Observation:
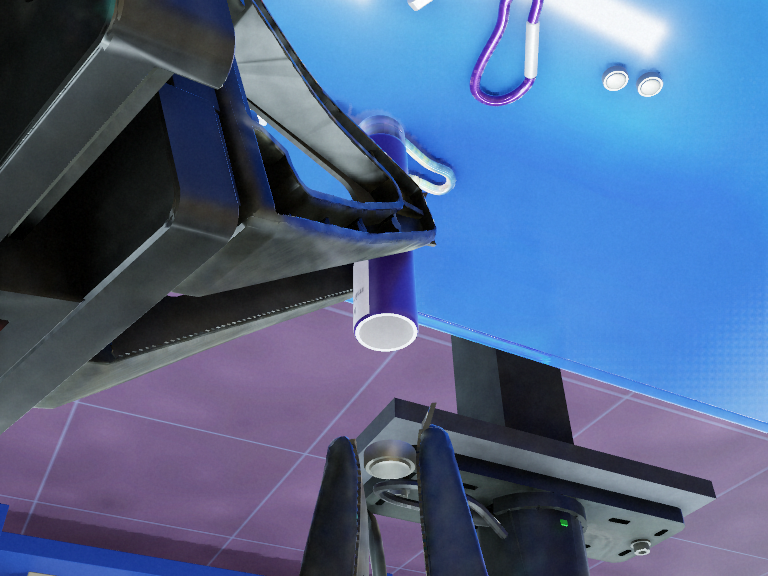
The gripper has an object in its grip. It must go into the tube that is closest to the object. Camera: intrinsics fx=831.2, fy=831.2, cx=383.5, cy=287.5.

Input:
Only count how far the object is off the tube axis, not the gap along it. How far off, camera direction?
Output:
6.6 mm too close to the camera.
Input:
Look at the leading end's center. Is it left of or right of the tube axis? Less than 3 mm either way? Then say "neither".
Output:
neither
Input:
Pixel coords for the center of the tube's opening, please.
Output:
(386, 332)
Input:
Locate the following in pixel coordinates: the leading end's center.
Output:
(389, 451)
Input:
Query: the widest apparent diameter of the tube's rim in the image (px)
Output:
54 px
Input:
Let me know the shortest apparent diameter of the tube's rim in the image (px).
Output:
33 px
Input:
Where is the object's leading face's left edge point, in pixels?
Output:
(363, 452)
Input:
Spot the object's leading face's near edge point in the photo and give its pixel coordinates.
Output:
(389, 438)
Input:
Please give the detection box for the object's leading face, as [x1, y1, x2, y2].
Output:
[363, 438, 415, 463]
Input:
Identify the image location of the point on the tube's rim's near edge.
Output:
(386, 315)
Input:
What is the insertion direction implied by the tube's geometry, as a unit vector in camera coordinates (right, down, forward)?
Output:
[-0.01, -0.77, 0.64]
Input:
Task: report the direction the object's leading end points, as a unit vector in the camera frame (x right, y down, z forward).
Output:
[-0.02, -0.77, 0.64]
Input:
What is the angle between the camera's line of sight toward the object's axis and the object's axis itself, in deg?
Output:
62°
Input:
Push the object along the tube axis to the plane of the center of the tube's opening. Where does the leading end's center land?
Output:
(387, 311)
